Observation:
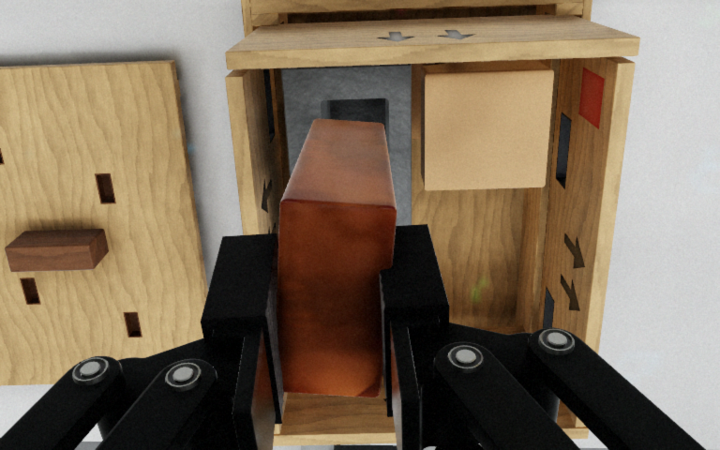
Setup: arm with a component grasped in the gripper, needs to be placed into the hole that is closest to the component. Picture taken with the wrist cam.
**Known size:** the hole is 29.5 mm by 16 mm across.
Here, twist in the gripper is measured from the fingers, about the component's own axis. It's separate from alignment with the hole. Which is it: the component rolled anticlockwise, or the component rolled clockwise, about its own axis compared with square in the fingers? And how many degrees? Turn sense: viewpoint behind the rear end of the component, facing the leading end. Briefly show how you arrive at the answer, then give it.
Across its leading end, its midline runs from [310, 182] to [379, 187]
Square in the fingers, that would run from [310, 186] to [379, 183]
So it's rolled about 7° clockwise
So: 7 degrees clockwise
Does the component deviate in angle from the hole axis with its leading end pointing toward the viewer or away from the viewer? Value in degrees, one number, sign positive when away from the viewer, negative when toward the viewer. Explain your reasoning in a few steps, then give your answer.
If it were straight, the component would be seen about 20° from end-on
It's seen about 16° from end-on
Its rear end leans 20 - 16 = 4° toward the viewer, so its leading end points away from the viewer
So: 4
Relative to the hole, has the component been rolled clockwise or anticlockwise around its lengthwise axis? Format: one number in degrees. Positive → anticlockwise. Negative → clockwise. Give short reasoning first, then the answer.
Across its leading end, its midline runs from [310, 182] to [379, 187]
Matched to the hole, that would run from [310, 186] to [379, 183]
So it's rolled about 6° clockwise
So: -6
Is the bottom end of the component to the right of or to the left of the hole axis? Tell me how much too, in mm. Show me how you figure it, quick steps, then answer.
Leading end at [344, 185], hole at [356, 159]
Gap along the axis ≈ 17.8 mm
Pushed straight in, it lands at [347, 160]
Its miss has a component of 9.7 px to the left
Scale that way ≈ 4.12 px/mm
Offset = 9.7 / 4.12 = 2.4 mm
So: 2.4 mm left
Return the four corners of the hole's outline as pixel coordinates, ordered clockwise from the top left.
[320, 100], [388, 98], [390, 215], [327, 216]
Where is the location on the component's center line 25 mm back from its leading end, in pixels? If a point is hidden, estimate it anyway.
[341, 222]
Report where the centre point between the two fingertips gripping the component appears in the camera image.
[328, 277]
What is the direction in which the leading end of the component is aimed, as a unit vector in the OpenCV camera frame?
[0.01, -0.33, 0.94]
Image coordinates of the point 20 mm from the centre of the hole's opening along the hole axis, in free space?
[355, 187]
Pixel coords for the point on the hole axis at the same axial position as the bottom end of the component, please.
[355, 184]
